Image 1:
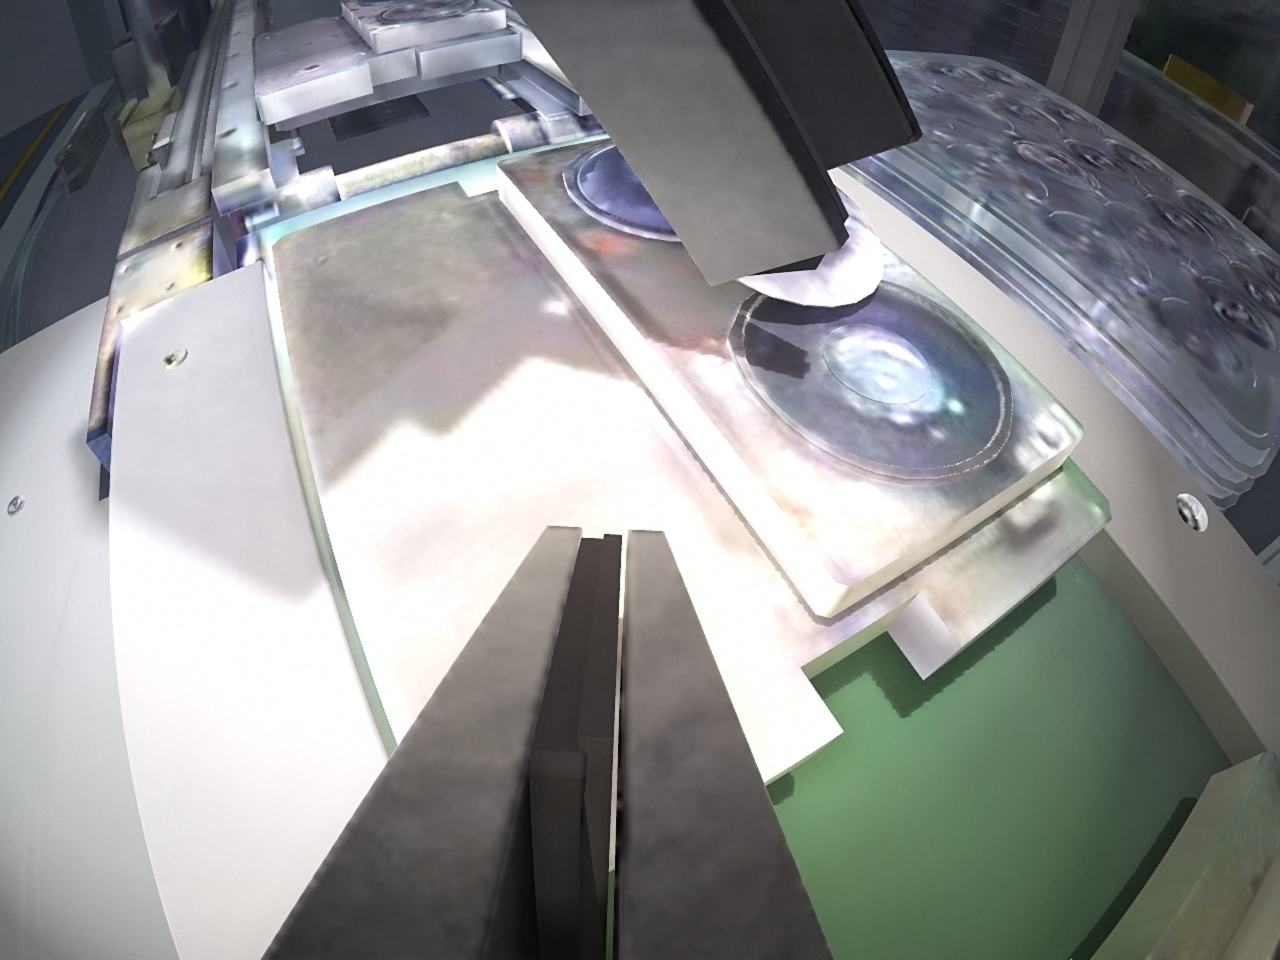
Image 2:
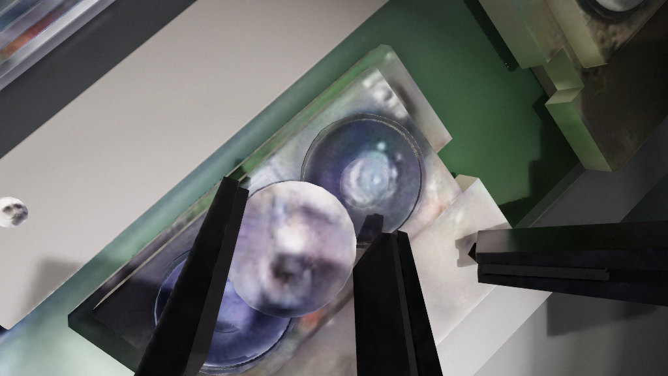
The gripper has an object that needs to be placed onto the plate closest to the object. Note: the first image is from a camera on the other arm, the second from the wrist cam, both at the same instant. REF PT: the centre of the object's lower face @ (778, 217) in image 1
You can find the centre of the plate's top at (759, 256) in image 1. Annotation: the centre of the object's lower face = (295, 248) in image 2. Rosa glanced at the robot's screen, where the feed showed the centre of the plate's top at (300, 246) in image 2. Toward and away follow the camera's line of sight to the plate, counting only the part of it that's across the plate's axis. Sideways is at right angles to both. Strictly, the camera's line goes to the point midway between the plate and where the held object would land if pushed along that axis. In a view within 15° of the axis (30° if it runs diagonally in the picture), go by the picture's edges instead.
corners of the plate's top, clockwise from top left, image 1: (492, 158), (714, 119), (1092, 428), (844, 590)
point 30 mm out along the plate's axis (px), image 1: (786, 112)
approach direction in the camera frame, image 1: [-0.05, 0.60, 0.80]
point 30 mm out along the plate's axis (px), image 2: (318, 282)
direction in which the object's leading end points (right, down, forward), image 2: [-0.37, 0.07, 0.93]
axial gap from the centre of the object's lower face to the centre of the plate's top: 0.0077 m
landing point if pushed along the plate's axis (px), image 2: (292, 240)
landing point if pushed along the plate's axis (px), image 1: (771, 250)
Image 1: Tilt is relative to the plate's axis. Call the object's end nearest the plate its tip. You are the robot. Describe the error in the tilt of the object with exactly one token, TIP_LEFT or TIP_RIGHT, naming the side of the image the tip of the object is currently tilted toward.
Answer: TIP_LEFT
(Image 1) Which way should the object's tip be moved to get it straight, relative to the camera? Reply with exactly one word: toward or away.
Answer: toward
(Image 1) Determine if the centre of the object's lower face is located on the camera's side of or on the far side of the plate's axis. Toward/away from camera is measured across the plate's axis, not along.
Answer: far side
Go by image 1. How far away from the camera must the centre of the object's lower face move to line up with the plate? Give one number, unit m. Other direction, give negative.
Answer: -0.0031
